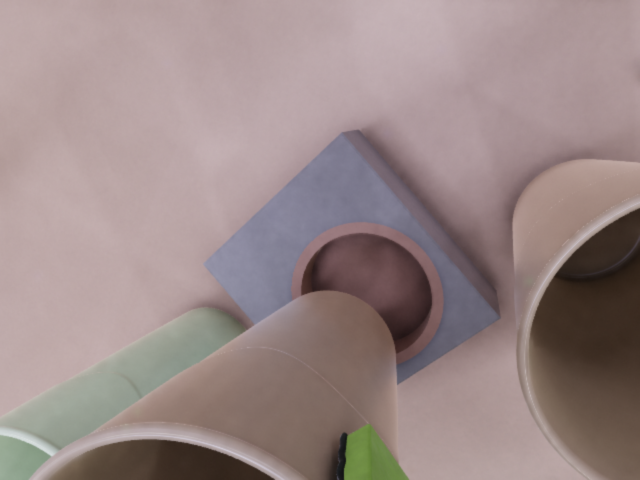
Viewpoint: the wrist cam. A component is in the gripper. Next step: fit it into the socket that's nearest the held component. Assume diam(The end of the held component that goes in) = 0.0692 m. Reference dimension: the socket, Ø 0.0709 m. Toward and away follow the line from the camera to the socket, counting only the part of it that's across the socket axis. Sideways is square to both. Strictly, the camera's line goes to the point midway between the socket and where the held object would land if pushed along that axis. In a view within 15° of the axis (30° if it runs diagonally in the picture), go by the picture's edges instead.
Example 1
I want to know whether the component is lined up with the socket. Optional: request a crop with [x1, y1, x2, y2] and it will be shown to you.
[190, 110, 560, 480]
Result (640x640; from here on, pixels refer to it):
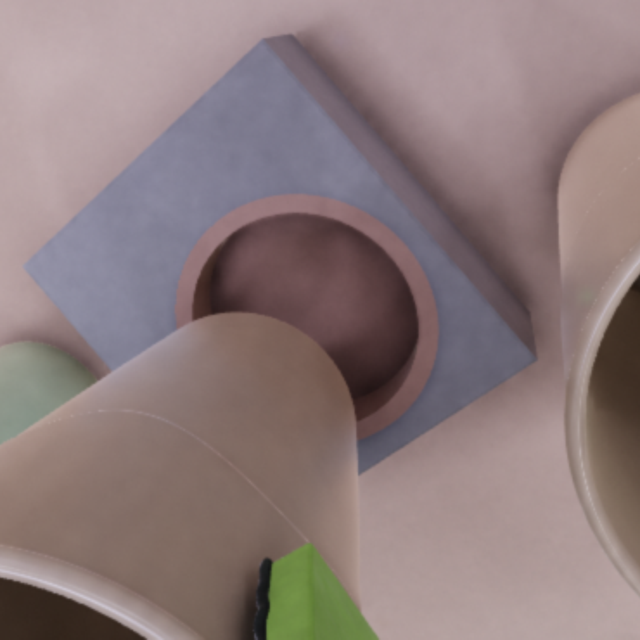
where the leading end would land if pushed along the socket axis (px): (260, 391)
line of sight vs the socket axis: 24°
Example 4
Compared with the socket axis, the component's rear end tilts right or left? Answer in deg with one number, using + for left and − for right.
-1
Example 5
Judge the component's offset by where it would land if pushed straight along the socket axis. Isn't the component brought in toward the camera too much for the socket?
No
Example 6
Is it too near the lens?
No
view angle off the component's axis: 24°
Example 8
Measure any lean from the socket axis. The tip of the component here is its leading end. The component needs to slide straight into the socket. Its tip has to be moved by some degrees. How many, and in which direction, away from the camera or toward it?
7 degrees, toward the camera.
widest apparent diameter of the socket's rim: 232 px
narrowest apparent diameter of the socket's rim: 210 px
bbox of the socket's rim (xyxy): [192, 213, 418, 429]
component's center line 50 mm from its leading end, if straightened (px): (190, 512)
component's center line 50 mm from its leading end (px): (204, 493)
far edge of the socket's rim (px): (251, 412)
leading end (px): (243, 419)
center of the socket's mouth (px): (301, 324)
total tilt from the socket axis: 8°
